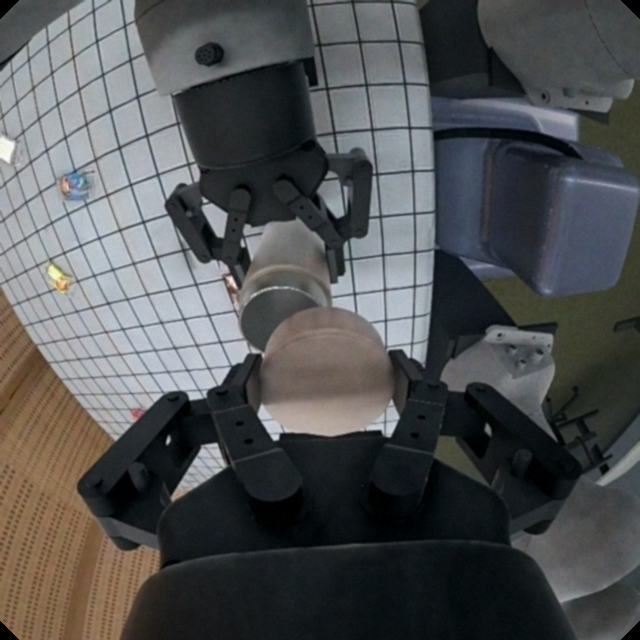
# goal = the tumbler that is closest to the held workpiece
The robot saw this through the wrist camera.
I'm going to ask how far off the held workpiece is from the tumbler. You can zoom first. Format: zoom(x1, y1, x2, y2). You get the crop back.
zoom(150, 160, 460, 470)
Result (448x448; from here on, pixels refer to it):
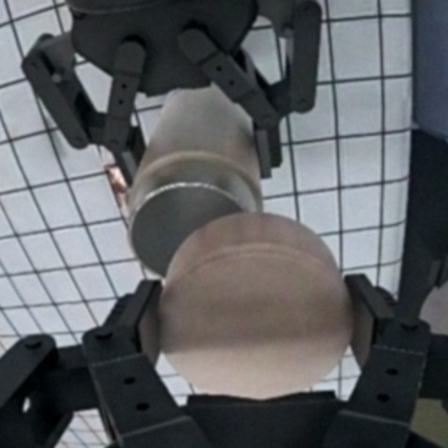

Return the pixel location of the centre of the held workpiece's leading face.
(253, 292)

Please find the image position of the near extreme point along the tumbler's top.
(191, 182)

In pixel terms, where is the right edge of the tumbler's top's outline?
(258, 242)

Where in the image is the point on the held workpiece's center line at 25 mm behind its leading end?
(255, 335)

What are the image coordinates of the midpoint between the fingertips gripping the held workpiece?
(253, 303)

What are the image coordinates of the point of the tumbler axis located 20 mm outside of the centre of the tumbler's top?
(188, 271)

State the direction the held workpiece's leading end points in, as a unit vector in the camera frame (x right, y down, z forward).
[-0.01, -0.42, 0.91]

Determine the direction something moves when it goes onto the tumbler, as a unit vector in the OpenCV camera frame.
[-0.03, -0.59, 0.80]

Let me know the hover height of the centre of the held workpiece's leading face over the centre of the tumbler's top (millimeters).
33 mm

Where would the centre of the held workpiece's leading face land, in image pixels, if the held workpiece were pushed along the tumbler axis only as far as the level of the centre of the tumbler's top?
(250, 237)

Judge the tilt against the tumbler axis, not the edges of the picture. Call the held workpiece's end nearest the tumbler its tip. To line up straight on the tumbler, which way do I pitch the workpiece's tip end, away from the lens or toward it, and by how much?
Toward the lens, 11°

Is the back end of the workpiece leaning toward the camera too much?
Yes

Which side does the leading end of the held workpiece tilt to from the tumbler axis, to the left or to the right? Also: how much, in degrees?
right, 1 degree

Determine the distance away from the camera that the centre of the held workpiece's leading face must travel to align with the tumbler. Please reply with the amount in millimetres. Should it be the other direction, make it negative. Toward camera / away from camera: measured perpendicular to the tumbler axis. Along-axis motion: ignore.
2

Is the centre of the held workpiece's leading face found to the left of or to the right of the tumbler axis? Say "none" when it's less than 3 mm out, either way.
right
